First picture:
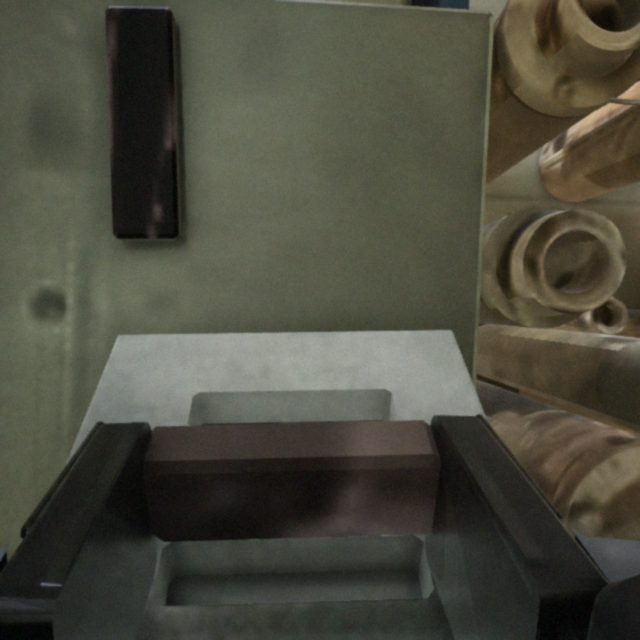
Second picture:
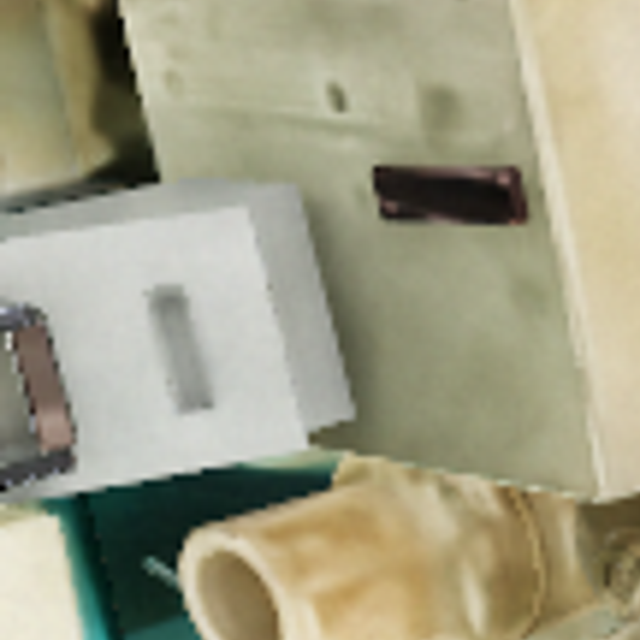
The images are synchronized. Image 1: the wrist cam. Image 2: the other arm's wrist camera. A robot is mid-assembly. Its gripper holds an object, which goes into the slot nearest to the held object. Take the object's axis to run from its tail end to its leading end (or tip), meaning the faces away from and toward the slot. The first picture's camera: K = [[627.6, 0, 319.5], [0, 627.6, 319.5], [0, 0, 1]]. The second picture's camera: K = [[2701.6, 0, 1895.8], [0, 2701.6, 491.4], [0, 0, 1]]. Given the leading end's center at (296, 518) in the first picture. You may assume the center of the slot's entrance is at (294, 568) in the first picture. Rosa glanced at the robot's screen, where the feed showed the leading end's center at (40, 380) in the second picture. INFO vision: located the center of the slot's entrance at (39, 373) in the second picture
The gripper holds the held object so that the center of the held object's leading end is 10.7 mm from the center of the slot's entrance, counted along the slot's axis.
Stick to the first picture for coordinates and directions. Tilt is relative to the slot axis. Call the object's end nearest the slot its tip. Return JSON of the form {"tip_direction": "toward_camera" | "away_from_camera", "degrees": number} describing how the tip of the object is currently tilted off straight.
{"tip_direction": "toward_camera", "degrees": 3.0}
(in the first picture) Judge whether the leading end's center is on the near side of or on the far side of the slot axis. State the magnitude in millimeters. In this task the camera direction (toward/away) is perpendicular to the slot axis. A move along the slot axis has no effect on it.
0.4 mm to the far side
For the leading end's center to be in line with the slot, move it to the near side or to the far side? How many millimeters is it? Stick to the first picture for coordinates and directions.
0.4 mm to the near side
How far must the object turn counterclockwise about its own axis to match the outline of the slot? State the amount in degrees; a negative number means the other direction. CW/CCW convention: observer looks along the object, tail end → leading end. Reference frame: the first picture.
0.1
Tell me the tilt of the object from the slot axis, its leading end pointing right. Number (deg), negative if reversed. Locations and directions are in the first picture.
0.4
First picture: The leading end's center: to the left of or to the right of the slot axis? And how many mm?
0.4 mm right
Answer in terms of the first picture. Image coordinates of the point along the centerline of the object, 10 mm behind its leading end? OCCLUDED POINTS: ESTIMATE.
(294, 464)
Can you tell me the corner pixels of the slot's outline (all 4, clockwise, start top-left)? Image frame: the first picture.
(163, 542), (422, 534), (435, 597), (150, 606)
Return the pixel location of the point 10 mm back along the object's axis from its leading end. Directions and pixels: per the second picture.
(41, 386)
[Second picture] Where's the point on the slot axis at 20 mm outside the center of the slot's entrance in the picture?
(37, 385)
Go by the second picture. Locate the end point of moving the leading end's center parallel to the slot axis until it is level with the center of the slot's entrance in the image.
(41, 374)
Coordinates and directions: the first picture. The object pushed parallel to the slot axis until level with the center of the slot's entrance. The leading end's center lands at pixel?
(296, 566)
